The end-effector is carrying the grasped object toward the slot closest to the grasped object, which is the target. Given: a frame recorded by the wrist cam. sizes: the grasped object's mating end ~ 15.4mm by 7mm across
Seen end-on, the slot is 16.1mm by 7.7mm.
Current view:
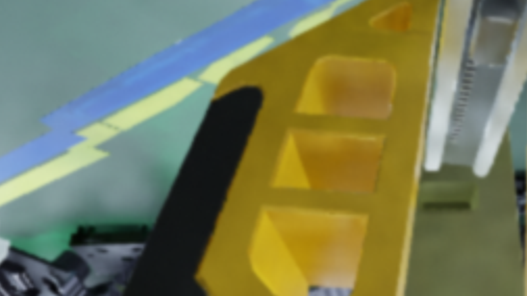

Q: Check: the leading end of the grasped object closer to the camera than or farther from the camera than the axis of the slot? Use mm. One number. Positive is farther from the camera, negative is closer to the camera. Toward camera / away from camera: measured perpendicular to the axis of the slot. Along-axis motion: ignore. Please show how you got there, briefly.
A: Leading end at (456, 160), slot at (448, 195)
Gap along the axis ≈ 23.2 mm
Pushed straight in, it lands at (447, 195)
Its miss has a component of 0.3 px closer to the camera
Scale that way ≈ 3.65 px/mm
Offset = 0.3 / 3.65 = 0.1 mm
Answer: -0.1

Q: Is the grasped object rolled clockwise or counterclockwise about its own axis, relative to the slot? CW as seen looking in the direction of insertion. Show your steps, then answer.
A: Across its leading end, its midline runs from (424, 157) to (488, 164)
Matched to the slot, that would run from (424, 161) to (488, 159)
So it's rolled about 8° clockwise
Answer: Clockwise

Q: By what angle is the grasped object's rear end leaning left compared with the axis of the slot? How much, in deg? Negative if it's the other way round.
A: 0

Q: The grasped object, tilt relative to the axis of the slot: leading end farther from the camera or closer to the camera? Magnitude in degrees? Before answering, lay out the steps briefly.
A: If it were straight, the grasped object would be seen about 24° from end-on
It's seen about 18° from end-on
Its rear end leans 24 - 18 = 6° closer to the camera, so its leading end points farther from the camera
Answer: 6° farther
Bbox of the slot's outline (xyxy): [417, 181, 479, 210]
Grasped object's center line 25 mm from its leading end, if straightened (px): (468, 113)
